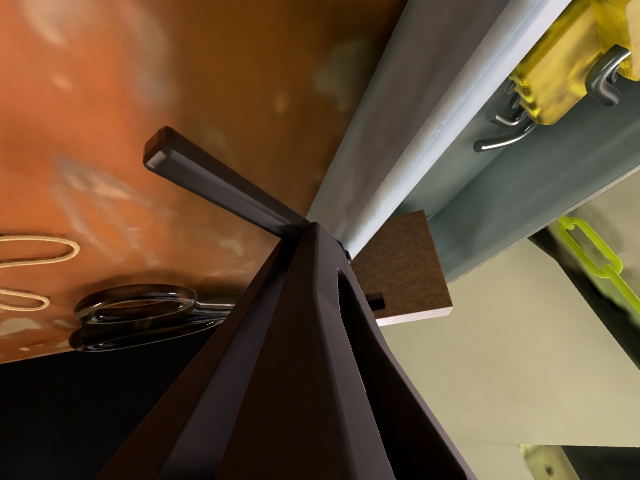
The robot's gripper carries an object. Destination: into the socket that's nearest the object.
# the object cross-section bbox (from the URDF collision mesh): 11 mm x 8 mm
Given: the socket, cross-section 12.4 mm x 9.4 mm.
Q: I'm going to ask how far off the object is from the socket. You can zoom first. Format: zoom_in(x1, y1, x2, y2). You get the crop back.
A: zoom_in(240, 200, 400, 360)
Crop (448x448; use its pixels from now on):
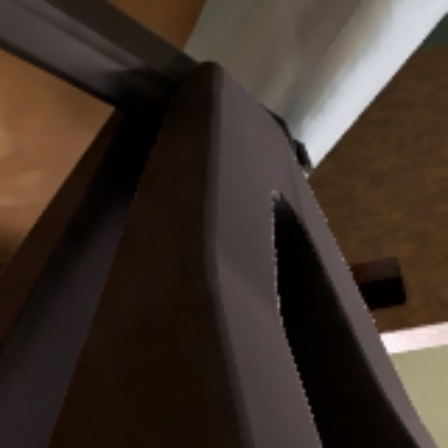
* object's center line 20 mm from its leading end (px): (183, 116)
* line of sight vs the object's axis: 32.2 degrees
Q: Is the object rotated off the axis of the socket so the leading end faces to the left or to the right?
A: right
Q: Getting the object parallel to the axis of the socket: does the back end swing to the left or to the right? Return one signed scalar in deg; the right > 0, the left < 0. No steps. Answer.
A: 11.6
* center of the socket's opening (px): (371, 285)
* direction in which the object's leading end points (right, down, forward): [0.51, 0.31, 0.80]
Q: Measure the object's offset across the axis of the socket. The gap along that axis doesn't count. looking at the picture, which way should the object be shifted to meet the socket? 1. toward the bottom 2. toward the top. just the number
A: 1
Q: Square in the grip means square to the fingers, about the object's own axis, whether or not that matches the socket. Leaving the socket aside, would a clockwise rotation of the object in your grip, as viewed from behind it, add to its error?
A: No
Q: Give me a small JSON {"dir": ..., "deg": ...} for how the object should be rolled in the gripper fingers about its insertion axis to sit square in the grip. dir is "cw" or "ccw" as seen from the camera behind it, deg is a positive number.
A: {"dir": "cw", "deg": 7.3}
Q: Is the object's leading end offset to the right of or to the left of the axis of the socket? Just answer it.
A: left
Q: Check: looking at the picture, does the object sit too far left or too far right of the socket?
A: Too far left
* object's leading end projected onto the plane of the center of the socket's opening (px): (363, 263)
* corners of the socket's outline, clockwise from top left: (335, 267), (397, 255), (407, 304), (344, 315)
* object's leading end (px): (270, 165)
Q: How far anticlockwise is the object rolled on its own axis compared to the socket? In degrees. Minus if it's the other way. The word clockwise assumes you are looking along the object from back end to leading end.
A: 11.9
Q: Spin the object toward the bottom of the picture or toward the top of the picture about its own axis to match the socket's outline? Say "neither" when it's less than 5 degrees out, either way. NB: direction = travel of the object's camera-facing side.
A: down
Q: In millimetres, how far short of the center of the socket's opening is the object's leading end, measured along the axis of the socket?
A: Unclear when looking along the axis: roughly 54 to 72 mm. A look from the side would settle it.
